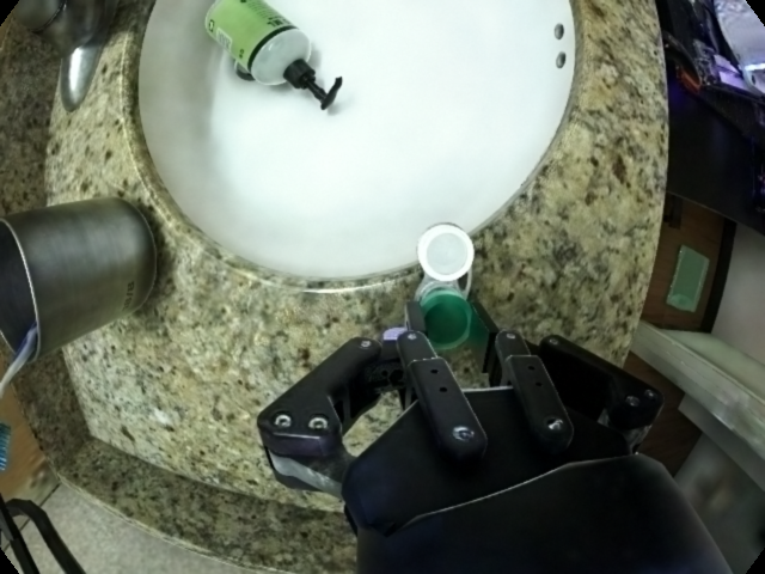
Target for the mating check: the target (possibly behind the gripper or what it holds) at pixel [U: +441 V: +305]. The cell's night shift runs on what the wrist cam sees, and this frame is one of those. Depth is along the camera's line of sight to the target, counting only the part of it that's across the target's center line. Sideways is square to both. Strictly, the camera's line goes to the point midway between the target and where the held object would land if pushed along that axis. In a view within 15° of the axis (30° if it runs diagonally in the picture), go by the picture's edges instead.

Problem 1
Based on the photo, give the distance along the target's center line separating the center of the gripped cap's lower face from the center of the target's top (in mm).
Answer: 12.2 mm
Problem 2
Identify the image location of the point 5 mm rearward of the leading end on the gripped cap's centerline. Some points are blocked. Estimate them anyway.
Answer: (444, 320)
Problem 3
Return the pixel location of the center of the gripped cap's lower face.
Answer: (442, 317)
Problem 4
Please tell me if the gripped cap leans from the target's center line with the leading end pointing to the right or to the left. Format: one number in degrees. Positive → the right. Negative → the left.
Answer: 0.3
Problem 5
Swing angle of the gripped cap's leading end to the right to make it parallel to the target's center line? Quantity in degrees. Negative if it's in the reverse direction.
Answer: -0.3
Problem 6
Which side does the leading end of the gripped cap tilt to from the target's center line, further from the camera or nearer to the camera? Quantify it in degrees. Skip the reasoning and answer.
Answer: further, 0.2°
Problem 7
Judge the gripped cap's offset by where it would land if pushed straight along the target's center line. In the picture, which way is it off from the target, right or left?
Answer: left
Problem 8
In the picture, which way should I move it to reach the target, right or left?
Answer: right
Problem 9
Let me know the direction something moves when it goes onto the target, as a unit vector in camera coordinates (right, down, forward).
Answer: [0.00, -0.26, 0.96]
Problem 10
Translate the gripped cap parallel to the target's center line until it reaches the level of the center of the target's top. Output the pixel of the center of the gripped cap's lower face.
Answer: (439, 309)
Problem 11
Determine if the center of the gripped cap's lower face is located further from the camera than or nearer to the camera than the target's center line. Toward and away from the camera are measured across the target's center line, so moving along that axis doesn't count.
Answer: further
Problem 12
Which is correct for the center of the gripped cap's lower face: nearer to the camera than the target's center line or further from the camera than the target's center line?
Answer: further
